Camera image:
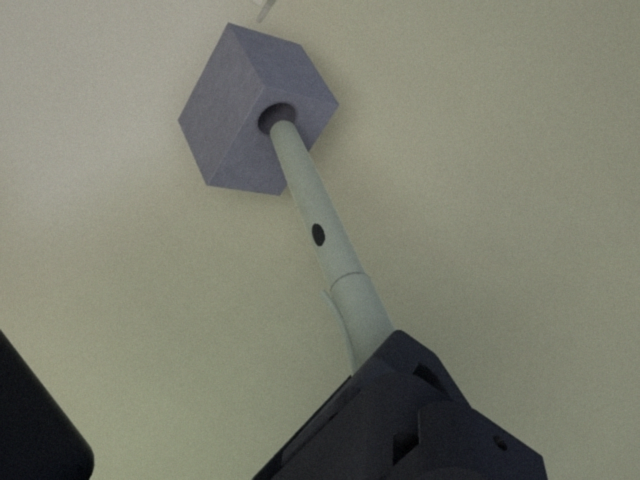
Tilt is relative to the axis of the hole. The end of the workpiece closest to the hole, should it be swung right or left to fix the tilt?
It should be swung left.

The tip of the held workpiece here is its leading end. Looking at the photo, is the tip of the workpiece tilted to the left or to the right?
To the right.

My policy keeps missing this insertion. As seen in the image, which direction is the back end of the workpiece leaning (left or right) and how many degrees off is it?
Left, 4 degrees

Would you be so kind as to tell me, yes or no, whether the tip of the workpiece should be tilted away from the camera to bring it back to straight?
No

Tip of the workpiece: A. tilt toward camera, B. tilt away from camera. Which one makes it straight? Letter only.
A

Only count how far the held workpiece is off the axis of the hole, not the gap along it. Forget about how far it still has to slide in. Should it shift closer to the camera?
Yes

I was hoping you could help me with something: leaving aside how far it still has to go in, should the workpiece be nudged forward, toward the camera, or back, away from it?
forward

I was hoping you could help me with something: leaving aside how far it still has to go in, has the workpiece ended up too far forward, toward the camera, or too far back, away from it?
back
